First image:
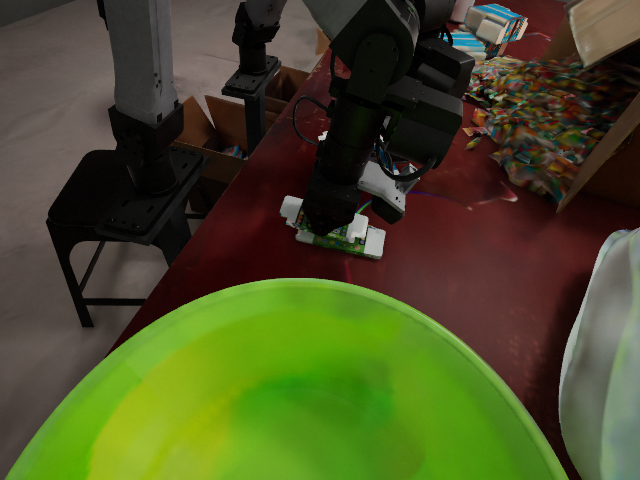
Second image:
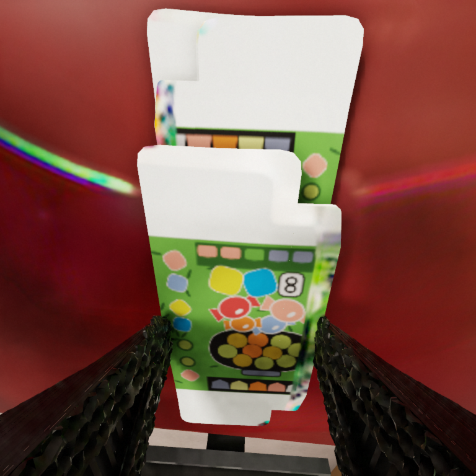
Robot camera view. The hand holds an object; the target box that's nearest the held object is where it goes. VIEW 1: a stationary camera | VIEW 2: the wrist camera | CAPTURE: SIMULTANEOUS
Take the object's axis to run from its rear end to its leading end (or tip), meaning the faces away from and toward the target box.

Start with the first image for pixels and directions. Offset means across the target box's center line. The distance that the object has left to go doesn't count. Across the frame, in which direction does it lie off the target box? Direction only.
left

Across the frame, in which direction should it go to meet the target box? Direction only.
right

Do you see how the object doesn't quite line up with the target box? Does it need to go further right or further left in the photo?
It needs to go further right.

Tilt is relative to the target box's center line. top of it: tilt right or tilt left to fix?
left

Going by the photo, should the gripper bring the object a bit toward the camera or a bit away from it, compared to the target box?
A bit toward the camera, 1.4 mm.

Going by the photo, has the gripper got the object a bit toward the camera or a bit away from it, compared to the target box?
A bit away from the camera, 1.4 mm.
